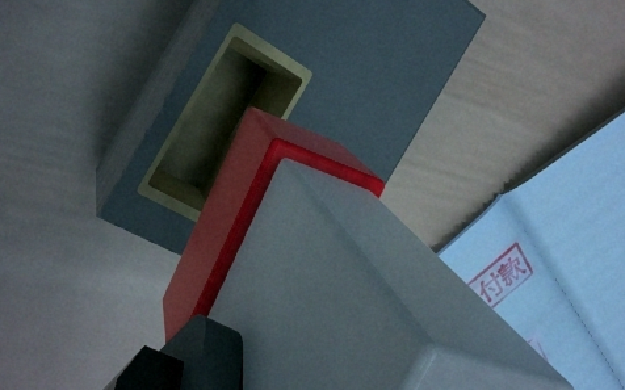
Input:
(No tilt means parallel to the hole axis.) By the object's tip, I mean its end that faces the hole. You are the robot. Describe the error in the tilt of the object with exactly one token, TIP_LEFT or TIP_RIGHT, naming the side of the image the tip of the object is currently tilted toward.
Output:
TIP_RIGHT
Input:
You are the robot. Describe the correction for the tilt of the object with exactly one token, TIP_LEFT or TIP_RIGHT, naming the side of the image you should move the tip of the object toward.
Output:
TIP_LEFT
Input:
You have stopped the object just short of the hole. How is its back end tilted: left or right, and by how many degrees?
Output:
Left, 4°
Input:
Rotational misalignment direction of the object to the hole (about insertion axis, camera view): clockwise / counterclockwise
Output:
counterclockwise
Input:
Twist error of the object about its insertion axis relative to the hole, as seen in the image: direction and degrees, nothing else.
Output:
counterclockwise 8°
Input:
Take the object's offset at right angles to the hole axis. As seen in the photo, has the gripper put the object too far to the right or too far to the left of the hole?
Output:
It has put it too far to the left.
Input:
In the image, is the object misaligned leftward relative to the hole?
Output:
Yes
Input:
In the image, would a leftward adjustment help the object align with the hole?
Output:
No
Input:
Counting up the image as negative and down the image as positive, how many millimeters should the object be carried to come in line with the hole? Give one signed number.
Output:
-10.0 mm
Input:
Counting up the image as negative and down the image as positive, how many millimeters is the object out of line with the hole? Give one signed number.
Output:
+10.0 mm
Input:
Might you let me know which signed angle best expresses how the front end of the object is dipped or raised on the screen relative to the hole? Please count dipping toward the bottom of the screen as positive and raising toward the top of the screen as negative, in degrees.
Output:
-5°
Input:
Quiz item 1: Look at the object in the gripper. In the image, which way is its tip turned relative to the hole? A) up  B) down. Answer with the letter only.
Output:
A
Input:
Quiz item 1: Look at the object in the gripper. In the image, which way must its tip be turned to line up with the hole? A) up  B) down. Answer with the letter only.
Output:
B
